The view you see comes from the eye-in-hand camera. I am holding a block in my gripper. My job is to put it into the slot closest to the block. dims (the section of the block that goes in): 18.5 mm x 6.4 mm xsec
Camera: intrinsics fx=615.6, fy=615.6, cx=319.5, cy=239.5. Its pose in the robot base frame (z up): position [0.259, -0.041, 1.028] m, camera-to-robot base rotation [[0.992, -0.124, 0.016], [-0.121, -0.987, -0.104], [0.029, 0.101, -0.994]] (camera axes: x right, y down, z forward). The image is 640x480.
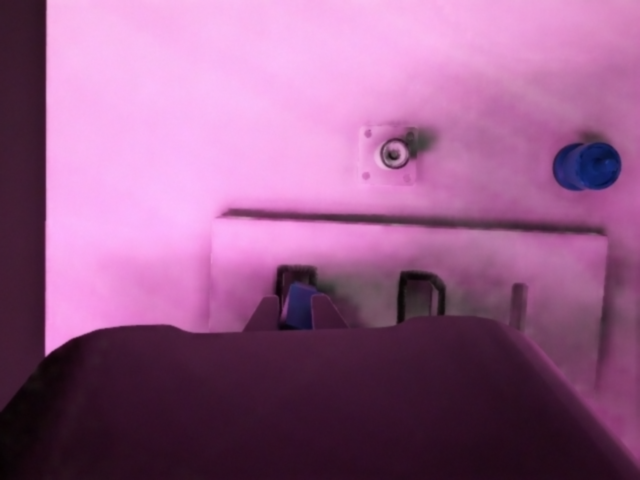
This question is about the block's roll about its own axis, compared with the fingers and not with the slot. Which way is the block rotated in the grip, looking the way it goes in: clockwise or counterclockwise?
clockwise
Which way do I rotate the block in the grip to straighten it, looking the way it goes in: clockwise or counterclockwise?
counterclockwise
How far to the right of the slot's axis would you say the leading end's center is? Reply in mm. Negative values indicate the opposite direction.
0.3
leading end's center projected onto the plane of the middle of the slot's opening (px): (295, 311)
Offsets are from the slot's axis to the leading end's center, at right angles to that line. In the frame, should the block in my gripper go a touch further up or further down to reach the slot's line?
up
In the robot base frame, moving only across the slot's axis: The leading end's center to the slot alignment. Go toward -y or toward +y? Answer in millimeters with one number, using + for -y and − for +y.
-1.8
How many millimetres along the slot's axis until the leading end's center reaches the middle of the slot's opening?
Hard to tell from nearly end-on: about 0 to 17 mm. A look from the side would help.
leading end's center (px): (295, 312)
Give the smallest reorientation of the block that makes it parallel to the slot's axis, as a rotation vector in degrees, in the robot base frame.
[-6, 0, 0]
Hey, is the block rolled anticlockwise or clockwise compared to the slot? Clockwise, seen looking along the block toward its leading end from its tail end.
clockwise
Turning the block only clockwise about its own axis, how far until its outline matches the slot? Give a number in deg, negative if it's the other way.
-15
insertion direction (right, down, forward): [-0.03, -0.10, 0.99]
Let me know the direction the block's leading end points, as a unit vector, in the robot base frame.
[0.00, 0.10, -1.00]
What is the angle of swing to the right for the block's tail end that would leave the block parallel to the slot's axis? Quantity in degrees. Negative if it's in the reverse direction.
-1
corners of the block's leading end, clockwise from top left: (294, 280), (316, 286), (297, 344), (275, 338)
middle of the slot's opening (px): (294, 305)
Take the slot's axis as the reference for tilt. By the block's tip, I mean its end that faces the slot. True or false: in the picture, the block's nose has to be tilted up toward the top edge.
False
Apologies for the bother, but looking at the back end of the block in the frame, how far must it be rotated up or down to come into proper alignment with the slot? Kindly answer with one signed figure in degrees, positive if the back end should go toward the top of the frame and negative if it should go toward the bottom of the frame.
+6°
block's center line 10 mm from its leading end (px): (296, 324)
